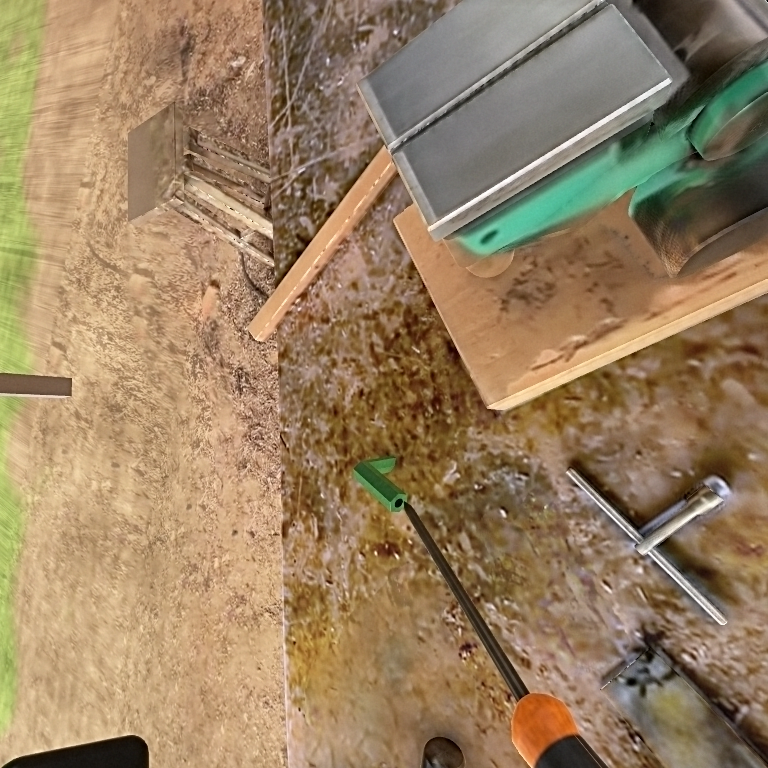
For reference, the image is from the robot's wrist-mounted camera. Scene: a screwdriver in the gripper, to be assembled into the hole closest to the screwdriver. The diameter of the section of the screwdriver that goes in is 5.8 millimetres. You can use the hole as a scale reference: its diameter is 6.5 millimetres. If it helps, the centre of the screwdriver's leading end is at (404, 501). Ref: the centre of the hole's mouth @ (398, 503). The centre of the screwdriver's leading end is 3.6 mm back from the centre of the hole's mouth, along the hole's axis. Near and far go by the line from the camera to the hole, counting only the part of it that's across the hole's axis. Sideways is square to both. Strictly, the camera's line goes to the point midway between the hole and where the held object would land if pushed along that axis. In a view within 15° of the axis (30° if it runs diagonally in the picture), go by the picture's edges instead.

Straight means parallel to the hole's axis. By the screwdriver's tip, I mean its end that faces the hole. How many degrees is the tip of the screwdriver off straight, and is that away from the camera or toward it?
11°, away from the camera
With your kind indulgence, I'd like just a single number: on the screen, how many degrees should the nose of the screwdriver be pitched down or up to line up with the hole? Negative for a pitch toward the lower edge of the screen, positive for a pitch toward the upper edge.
-12°
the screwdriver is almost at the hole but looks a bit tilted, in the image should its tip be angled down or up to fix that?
its tip should be angled down.
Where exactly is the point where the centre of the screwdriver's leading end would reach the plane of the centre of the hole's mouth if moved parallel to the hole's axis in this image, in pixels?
(400, 498)
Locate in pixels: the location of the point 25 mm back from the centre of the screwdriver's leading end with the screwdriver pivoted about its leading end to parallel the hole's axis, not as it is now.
(429, 524)
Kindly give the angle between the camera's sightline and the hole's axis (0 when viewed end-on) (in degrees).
50
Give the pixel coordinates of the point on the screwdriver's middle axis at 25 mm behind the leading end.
(419, 527)
